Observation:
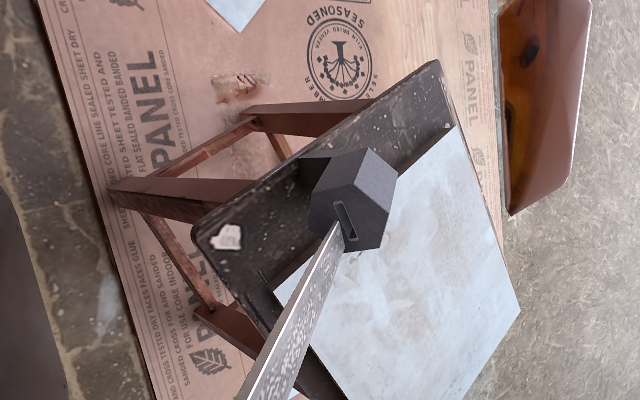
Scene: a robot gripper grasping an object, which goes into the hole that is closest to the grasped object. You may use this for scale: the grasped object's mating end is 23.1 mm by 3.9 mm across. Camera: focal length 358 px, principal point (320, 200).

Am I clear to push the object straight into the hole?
Not yet. Swing the object's rear end 3 deg right and 4 deg closer to the camera, pivoting on its leading end. Turn it 11 deg counterclockwise, as seen from its rear end. Shift the object 0.7 mm right and 6.3 mm closer to the camera. Then push it straight in.
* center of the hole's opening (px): (346, 221)
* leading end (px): (339, 234)
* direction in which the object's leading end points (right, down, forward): [0.33, -0.56, 0.76]
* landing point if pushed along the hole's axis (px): (341, 229)
